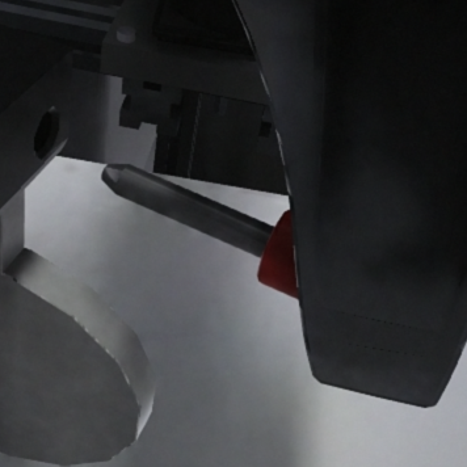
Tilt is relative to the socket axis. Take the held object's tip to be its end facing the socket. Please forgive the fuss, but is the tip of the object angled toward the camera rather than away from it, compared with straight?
No
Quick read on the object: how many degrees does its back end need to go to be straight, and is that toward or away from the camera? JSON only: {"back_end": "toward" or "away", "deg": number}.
{"back_end": "away", "deg": 2.5}
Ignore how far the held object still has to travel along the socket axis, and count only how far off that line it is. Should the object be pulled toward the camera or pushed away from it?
pulled
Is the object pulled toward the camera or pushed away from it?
pushed
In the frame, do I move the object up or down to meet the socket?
up
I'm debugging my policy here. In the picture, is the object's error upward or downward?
Downward
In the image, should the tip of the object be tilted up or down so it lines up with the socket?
down
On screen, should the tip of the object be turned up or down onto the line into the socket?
down
